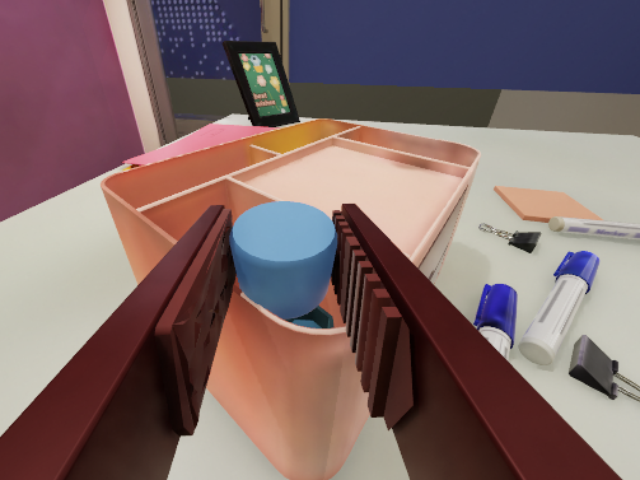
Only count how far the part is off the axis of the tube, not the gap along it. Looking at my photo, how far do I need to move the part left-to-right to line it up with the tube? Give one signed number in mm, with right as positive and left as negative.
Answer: +7.1 mm
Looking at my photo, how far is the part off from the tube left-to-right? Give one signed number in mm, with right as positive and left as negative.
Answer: -7.1 mm
